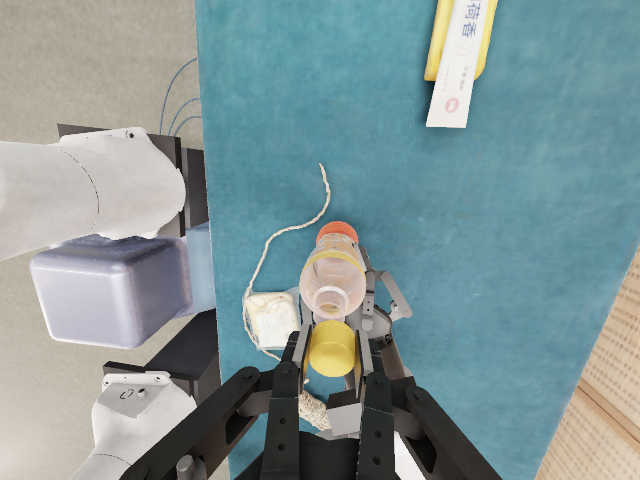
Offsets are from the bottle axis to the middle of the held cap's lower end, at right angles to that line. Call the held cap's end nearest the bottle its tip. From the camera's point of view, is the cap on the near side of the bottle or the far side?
The far side.

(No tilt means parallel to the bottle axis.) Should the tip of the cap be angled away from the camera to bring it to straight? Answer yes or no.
yes

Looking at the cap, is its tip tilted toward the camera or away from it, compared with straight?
toward

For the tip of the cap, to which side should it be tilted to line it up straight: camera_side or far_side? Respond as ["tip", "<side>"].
["tip", "far_side"]

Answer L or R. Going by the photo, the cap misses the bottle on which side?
R

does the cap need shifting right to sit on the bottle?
no
